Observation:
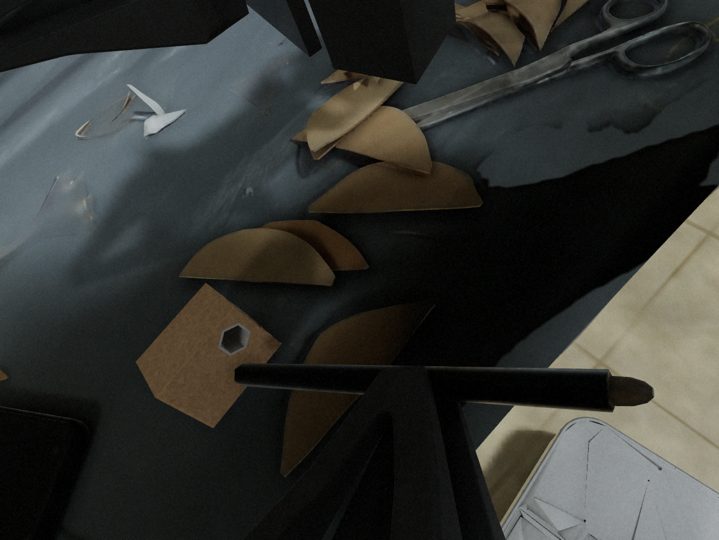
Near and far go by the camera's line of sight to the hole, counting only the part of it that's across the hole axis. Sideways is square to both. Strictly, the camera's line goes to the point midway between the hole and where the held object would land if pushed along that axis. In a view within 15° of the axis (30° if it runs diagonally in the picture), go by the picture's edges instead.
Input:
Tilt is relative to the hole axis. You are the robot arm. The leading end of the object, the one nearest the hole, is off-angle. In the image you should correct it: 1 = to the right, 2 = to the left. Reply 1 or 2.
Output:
1

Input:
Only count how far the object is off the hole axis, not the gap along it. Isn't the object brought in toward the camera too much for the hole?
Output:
No

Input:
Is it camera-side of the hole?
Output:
No.

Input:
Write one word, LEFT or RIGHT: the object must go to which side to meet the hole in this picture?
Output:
RIGHT

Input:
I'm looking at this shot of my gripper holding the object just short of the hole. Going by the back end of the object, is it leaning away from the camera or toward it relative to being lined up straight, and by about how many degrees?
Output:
Toward the camera, 8°

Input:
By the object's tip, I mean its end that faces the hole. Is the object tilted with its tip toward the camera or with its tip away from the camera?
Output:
It's tilted 8° with its tip away from the camera.

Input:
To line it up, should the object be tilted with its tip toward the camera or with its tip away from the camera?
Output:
Tilt it 8° with its tip toward the camera.
